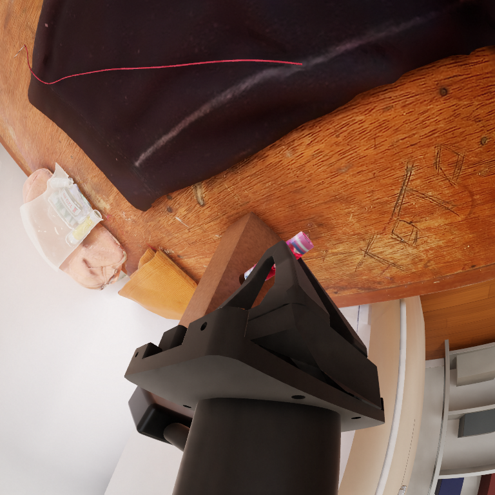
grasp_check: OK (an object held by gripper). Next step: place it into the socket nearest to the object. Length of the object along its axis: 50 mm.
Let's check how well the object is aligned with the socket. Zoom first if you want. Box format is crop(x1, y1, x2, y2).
crop(210, 200, 320, 310)
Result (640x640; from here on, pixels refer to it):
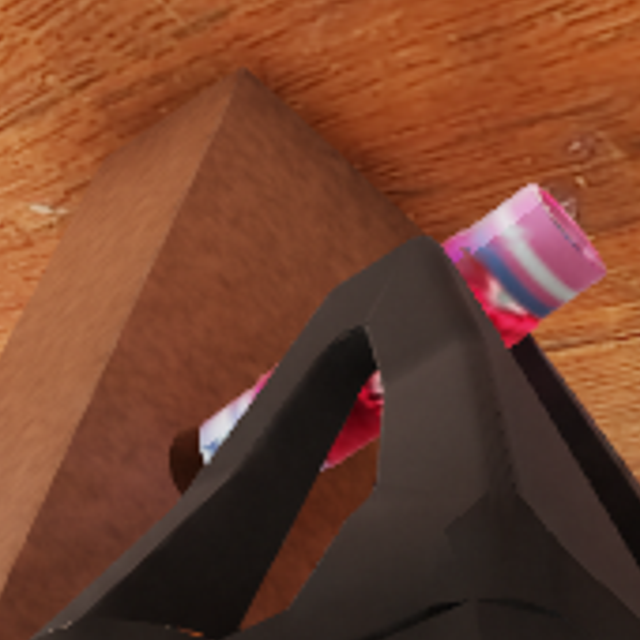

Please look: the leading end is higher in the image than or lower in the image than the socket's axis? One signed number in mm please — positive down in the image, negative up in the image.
-0.6

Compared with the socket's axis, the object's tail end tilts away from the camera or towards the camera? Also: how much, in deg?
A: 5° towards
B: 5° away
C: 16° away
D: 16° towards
C

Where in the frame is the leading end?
(234, 465)

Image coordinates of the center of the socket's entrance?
(218, 476)

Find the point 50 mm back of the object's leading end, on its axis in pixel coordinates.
(571, 226)

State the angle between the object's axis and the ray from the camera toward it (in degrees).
60°

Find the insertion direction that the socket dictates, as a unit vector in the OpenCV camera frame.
[-0.63, 0.33, 0.71]

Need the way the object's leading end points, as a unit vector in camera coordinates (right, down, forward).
[-0.70, 0.56, 0.44]

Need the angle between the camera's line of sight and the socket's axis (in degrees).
42°

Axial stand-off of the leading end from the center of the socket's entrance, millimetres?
4.1 mm

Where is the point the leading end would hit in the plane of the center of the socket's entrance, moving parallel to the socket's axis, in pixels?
(213, 473)

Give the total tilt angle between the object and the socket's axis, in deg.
21°
